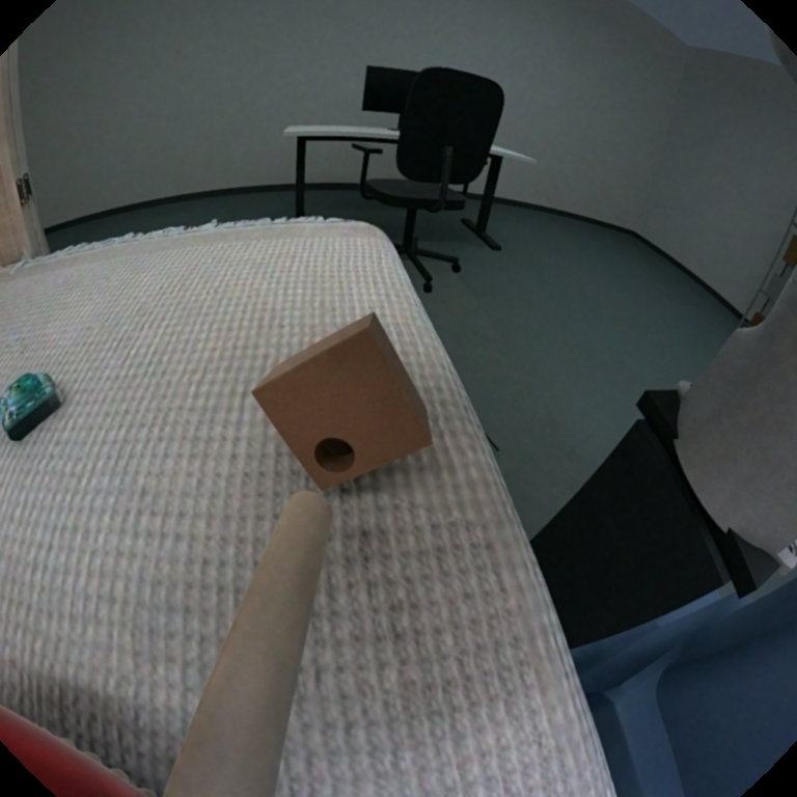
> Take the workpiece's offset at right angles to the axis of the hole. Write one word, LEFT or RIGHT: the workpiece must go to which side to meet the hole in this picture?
RIGHT

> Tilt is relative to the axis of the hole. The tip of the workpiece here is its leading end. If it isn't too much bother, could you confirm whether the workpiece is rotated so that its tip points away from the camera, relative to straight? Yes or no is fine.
Yes

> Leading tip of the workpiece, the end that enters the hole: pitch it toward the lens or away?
Toward the lens
